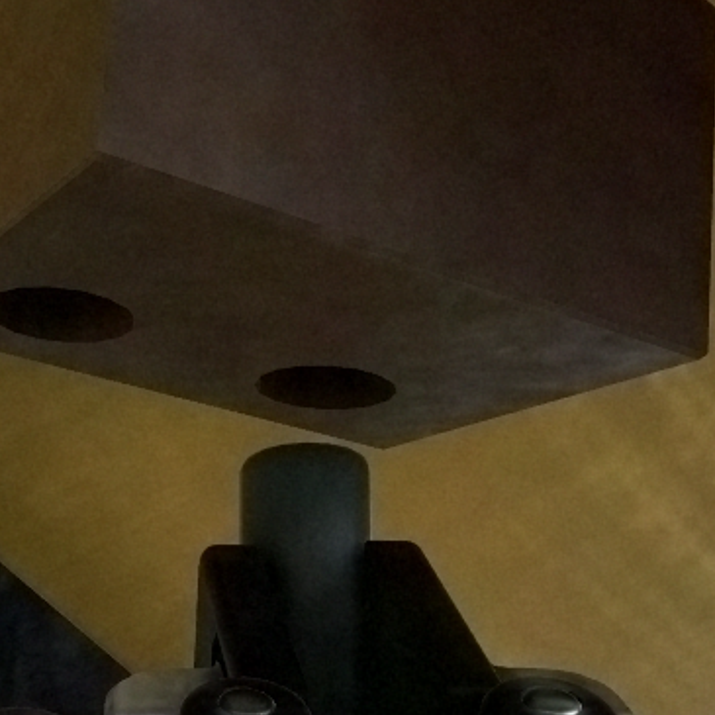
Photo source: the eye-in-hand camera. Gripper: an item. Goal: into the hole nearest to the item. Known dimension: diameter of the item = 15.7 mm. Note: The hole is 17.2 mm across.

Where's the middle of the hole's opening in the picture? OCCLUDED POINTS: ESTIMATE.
(325, 388)
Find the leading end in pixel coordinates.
(304, 458)
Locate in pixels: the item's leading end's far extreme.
(303, 477)
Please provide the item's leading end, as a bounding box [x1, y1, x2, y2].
[239, 437, 369, 477]
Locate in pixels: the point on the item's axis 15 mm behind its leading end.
(305, 576)
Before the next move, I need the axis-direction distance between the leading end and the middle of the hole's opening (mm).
9.2
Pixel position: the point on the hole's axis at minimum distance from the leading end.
(319, 460)
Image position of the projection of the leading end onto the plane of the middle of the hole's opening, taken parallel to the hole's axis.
(309, 386)
